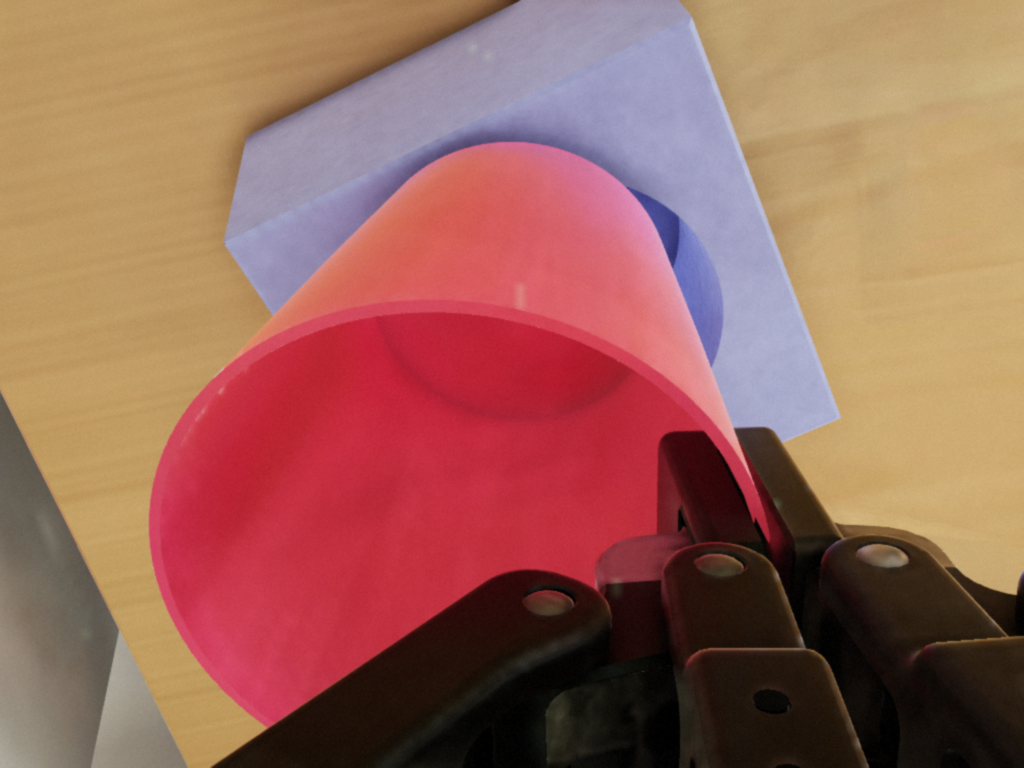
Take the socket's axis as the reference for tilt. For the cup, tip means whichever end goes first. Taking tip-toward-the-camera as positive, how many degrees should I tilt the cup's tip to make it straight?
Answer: 5.3 degrees
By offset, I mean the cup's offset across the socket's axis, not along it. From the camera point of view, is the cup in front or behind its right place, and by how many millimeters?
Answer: In front, 16.8 mm
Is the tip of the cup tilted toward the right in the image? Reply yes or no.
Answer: yes
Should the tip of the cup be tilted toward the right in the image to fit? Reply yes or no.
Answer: no
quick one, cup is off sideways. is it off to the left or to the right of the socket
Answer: to the left
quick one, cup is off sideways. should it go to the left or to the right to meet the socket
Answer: to the right
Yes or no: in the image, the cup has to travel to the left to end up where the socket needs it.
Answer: No
